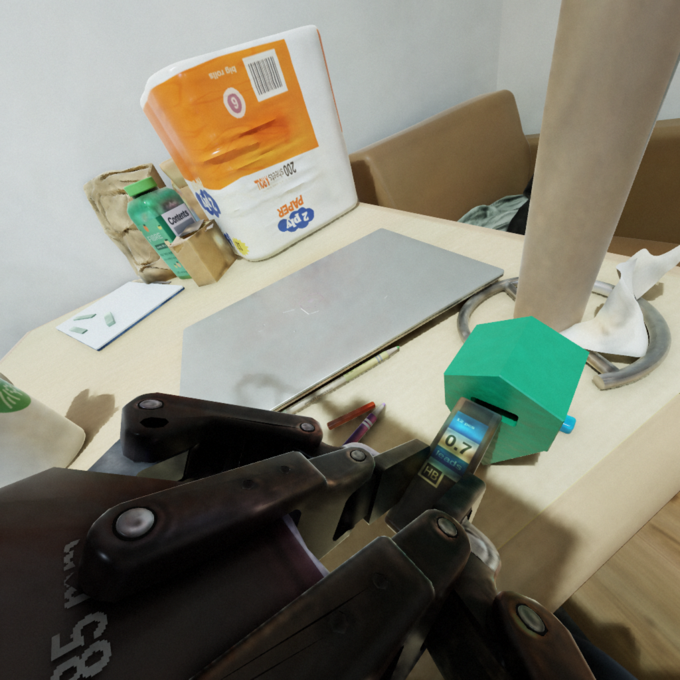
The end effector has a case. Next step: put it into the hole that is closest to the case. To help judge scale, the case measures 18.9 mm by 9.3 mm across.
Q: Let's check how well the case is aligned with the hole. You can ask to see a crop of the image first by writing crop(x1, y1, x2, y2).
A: crop(380, 340, 570, 530)
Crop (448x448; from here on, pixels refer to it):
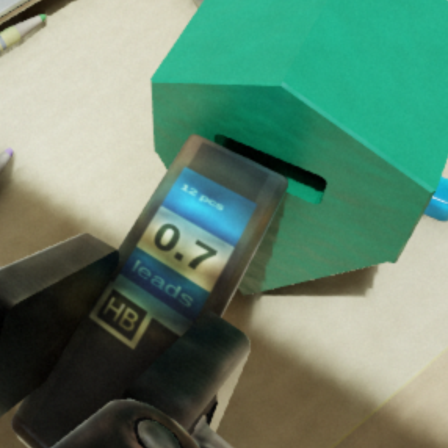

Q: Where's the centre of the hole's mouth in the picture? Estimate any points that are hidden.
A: x=265, y=168

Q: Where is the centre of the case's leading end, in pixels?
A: x=236, y=163

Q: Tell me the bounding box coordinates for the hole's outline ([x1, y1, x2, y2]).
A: [212, 131, 328, 206]

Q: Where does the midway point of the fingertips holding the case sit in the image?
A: x=145, y=323

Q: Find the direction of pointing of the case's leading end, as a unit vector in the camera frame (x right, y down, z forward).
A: [0.65, -0.65, 0.40]

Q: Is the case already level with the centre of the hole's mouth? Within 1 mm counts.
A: Yes

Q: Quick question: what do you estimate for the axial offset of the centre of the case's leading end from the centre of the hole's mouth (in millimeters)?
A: 0.8

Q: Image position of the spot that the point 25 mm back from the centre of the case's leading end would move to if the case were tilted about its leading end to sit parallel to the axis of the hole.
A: x=180, y=265

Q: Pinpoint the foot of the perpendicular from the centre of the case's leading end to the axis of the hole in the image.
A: x=264, y=171

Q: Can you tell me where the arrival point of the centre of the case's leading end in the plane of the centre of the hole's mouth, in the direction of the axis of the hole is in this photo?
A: x=238, y=160

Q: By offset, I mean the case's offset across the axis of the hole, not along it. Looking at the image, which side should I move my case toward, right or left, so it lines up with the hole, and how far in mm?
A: Right, 4.8 mm

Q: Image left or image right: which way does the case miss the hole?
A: Image left

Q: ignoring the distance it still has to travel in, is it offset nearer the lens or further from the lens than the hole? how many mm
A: further from the lens, 2.1 mm

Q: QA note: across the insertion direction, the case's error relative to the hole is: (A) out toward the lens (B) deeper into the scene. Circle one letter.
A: B

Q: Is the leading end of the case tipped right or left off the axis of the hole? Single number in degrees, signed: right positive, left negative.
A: 1

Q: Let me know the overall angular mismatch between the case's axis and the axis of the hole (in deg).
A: 1
